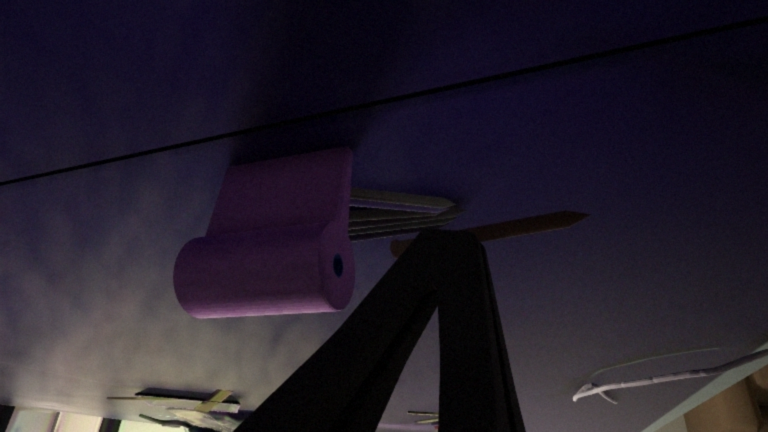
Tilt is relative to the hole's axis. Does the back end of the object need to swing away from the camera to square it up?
Yes
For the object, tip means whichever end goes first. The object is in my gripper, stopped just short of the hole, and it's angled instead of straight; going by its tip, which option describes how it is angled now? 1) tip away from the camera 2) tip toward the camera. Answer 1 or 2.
1
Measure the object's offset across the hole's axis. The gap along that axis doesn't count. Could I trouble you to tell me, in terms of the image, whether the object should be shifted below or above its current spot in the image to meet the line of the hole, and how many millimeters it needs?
Below, 2.9 mm
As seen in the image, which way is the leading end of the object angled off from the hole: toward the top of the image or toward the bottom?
bottom
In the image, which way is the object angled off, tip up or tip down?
Tip down
